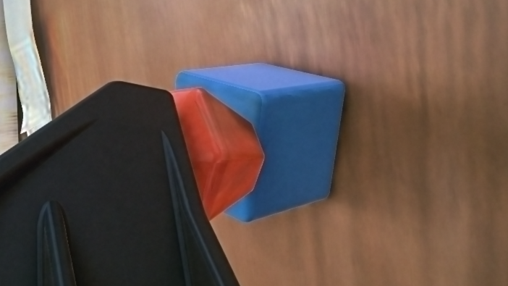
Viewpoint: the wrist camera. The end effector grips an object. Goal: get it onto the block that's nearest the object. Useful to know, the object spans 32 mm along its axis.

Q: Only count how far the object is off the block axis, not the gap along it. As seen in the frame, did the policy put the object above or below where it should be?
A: Below
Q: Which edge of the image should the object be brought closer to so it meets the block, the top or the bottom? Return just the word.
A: top
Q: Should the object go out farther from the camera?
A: Yes
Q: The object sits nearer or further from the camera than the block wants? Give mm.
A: Nearer, 18.1 mm.
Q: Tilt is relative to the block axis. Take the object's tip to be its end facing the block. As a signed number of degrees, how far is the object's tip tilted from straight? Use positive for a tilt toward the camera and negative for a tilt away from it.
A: +7°
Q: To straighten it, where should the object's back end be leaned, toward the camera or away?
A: It should be leaned toward the camera.
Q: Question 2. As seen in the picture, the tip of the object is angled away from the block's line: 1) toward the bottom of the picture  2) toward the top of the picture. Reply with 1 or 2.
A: 1
